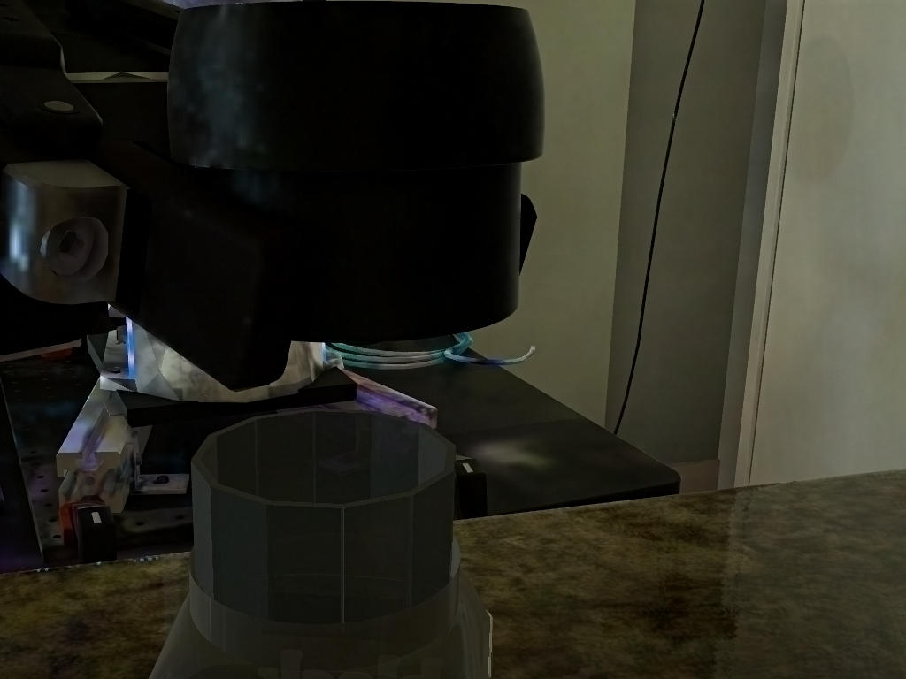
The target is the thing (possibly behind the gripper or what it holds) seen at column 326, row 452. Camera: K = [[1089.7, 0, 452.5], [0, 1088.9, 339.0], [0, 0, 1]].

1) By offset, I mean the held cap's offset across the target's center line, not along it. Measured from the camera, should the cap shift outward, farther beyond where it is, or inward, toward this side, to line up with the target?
Outward
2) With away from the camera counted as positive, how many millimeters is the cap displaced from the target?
-1 mm
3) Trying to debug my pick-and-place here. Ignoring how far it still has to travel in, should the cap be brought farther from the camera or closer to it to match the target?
Farther
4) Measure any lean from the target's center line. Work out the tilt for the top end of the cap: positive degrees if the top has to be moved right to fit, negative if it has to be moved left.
+2°
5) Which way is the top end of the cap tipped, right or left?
It's tipped left.
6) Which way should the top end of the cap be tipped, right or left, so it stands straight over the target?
It should be tipped right.
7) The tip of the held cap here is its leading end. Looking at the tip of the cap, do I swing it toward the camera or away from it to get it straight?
Away
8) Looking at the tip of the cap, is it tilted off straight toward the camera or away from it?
Toward
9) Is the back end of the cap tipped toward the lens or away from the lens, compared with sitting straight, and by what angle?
Away from the lens, 3°
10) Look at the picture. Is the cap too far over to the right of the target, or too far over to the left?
right
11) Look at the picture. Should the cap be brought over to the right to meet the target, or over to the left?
left
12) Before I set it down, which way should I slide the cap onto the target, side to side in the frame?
Left
